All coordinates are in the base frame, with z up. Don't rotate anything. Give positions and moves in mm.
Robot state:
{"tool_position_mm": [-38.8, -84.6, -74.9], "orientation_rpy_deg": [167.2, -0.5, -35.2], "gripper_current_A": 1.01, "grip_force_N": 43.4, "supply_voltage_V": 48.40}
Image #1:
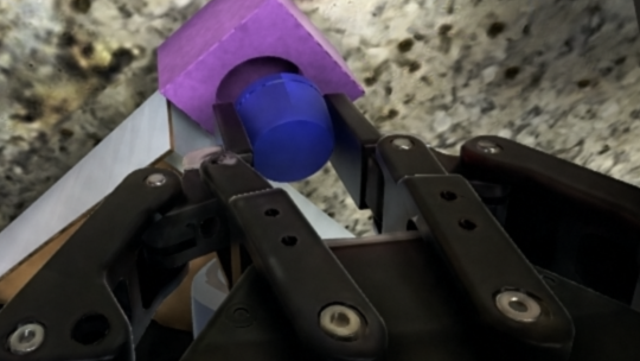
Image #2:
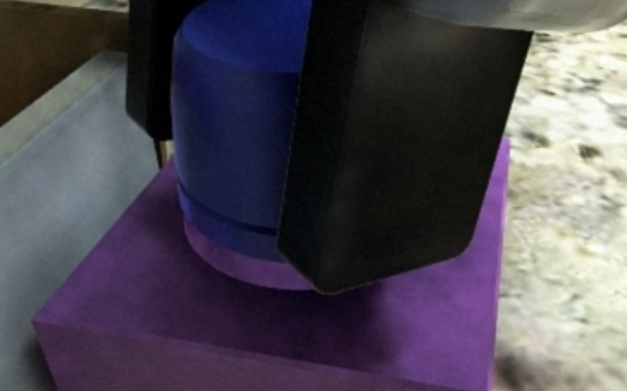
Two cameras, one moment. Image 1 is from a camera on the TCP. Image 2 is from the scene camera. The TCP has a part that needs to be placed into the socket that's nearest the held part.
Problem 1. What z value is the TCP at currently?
-74.9 mm
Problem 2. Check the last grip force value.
43.4 N
